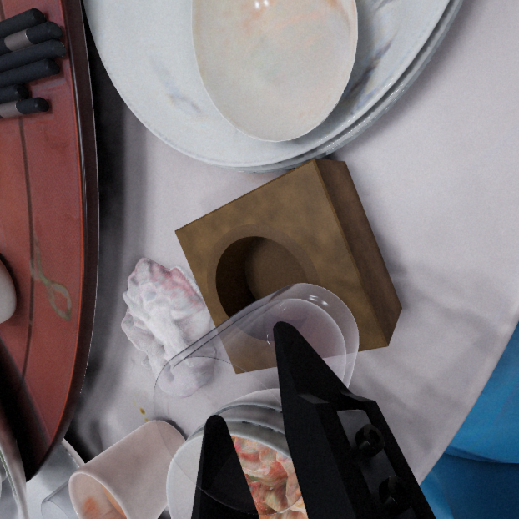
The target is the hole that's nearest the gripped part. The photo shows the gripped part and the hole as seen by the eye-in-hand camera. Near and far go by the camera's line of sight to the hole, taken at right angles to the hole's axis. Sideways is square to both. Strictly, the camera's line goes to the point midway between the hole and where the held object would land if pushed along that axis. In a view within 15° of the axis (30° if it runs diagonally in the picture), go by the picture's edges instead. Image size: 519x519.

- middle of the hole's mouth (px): (260,290)
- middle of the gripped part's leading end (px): (309,330)
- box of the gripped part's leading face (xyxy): [264, 282, 359, 376]
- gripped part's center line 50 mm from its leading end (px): (256,395)
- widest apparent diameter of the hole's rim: 110 px
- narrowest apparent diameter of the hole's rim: 89 px
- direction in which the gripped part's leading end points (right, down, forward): [0.38, -0.23, 0.89]
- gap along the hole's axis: 0.1 cm
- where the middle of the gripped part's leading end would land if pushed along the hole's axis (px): (310,329)
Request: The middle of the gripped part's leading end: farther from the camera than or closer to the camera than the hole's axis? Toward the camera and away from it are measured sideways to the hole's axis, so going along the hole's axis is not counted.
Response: closer
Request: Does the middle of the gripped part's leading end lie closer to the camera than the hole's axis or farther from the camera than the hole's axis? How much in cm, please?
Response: closer, 0.9 cm
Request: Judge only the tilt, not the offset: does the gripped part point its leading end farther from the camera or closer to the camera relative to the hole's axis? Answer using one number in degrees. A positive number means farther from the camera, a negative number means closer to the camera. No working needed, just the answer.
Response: 1
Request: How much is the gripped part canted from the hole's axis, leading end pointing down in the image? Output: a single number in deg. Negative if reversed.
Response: -1
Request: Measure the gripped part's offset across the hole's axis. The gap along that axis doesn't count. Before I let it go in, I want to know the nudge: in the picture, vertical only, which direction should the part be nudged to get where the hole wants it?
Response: Up
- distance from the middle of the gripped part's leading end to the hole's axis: 3.2 cm
